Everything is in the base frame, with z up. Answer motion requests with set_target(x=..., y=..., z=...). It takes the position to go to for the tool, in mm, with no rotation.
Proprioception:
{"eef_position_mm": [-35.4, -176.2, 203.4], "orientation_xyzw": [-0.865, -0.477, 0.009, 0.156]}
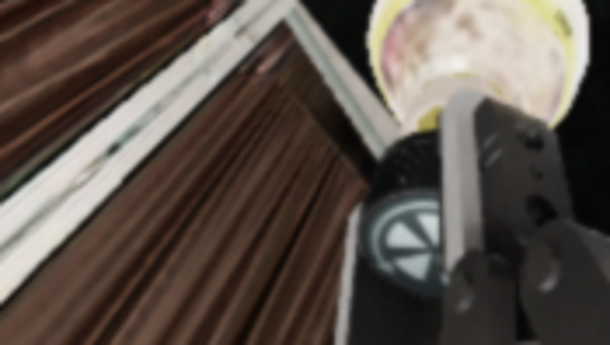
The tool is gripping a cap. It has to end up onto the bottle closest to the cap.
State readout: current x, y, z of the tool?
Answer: [-35.4, -176.2, 203.4]
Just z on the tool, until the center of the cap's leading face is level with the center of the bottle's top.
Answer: set_target(x=-35.4, y=-176.2, z=192.9)
